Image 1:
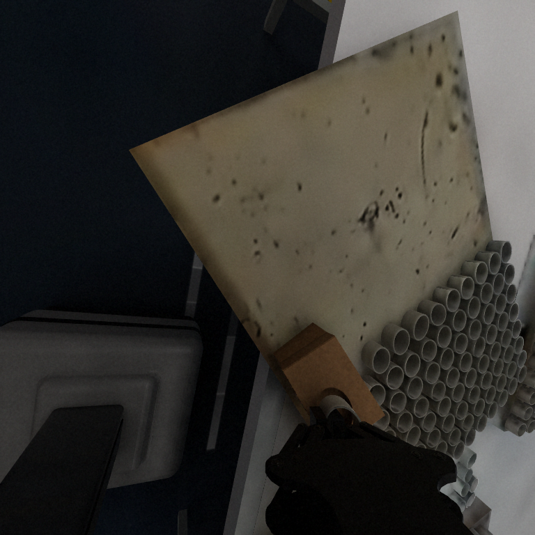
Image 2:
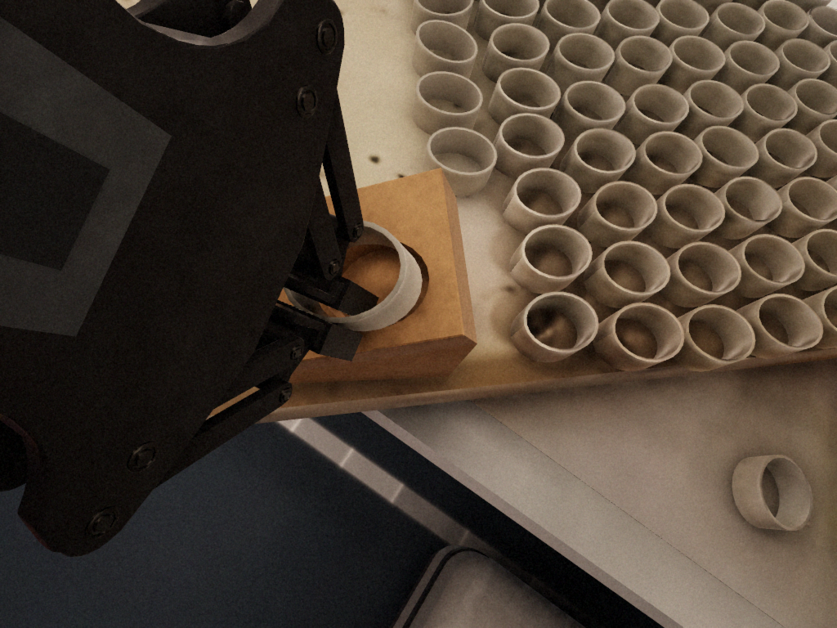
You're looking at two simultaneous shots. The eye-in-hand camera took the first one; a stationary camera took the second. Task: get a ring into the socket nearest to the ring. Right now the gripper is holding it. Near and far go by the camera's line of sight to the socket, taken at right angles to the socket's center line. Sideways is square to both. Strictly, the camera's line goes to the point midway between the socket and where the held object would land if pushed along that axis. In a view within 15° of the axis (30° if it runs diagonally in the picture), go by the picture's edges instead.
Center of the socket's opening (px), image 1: (334, 409)
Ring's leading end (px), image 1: (336, 417)
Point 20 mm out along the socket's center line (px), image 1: (343, 422)
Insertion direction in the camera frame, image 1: [-0.02, 0.15, 0.99]
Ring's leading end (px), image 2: (365, 285)
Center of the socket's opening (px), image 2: (374, 283)
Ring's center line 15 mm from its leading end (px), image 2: (346, 272)
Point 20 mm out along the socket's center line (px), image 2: (348, 267)
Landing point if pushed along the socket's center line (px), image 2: (376, 291)
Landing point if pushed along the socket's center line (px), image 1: (332, 411)
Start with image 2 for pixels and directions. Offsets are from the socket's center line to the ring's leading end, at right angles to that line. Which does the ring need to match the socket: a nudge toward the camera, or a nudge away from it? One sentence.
It needs a nudge away from the camera.
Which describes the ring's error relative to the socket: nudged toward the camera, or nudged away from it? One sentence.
It's nudged toward the camera.
